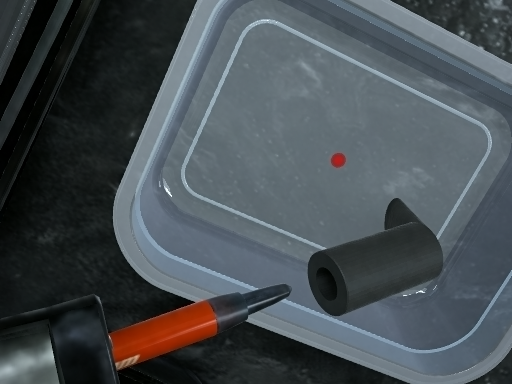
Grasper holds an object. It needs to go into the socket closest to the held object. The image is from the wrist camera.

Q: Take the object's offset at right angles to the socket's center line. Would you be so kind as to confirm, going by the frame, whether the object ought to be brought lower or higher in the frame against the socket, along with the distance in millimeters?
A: Lower, 3 mm
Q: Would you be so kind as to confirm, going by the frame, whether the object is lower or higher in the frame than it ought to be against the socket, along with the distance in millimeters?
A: Higher, 3 mm
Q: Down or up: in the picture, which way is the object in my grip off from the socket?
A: up
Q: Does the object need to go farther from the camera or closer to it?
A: Farther from the camera, by 3 mm.
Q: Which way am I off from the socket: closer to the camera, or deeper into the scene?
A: Closer to the camera.
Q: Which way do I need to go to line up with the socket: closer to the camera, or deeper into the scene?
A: Deeper into the scene.
